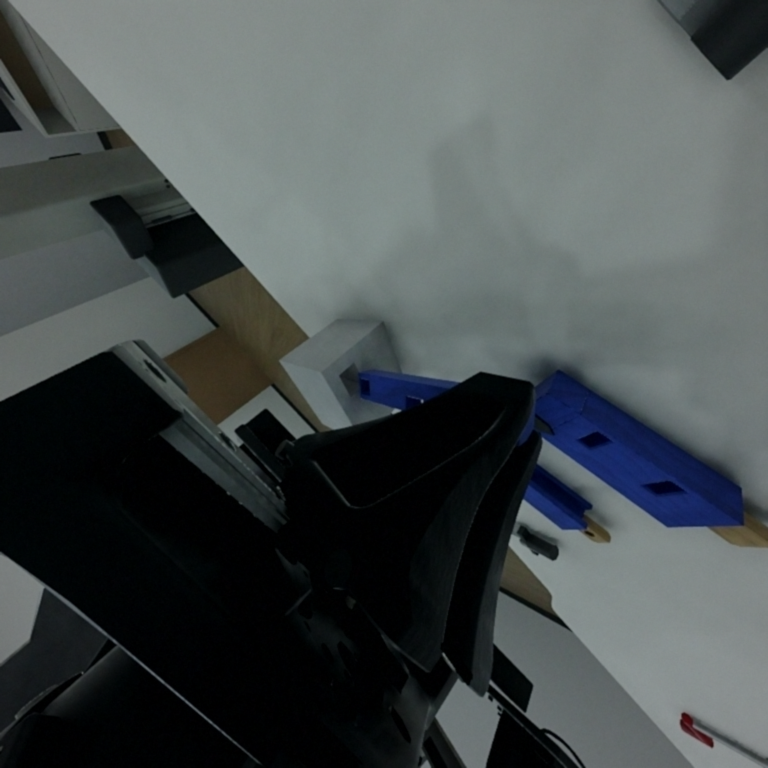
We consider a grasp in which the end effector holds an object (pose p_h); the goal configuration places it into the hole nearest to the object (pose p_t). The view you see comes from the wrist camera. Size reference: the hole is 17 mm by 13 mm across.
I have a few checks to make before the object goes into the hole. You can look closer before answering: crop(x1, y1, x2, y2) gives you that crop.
crop(300, 300, 470, 470)
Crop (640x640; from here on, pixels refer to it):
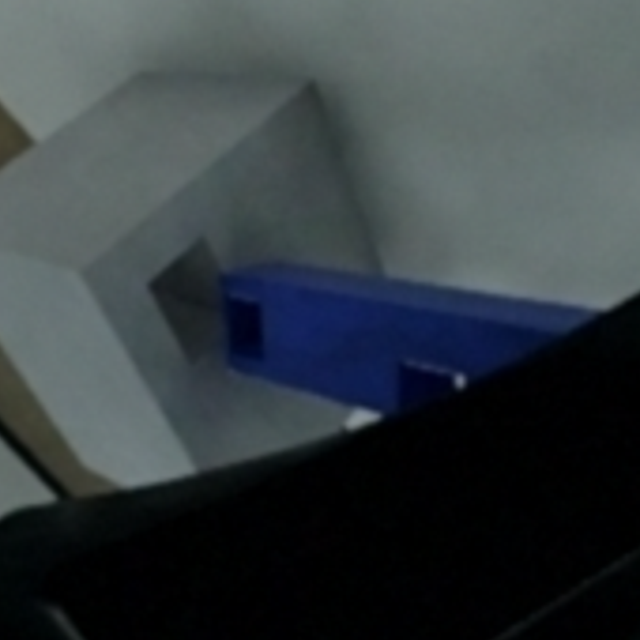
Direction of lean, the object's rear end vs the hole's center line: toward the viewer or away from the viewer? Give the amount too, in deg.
Toward, 6 degrees
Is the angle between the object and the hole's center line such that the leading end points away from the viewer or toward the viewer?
Away
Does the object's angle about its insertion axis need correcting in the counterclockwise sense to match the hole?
Yes.
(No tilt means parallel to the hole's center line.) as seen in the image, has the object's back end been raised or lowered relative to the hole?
it's been raised.
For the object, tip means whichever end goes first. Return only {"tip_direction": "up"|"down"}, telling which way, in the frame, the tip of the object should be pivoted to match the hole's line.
{"tip_direction": "up"}
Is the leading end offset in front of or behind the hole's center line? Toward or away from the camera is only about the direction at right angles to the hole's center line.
Behind
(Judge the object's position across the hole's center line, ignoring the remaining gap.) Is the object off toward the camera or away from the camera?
away from the camera
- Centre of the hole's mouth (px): [197, 301]
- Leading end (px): [252, 314]
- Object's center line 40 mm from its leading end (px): [436, 355]
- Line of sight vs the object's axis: 38 degrees
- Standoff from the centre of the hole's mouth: 0.4 cm
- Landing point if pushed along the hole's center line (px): [236, 310]
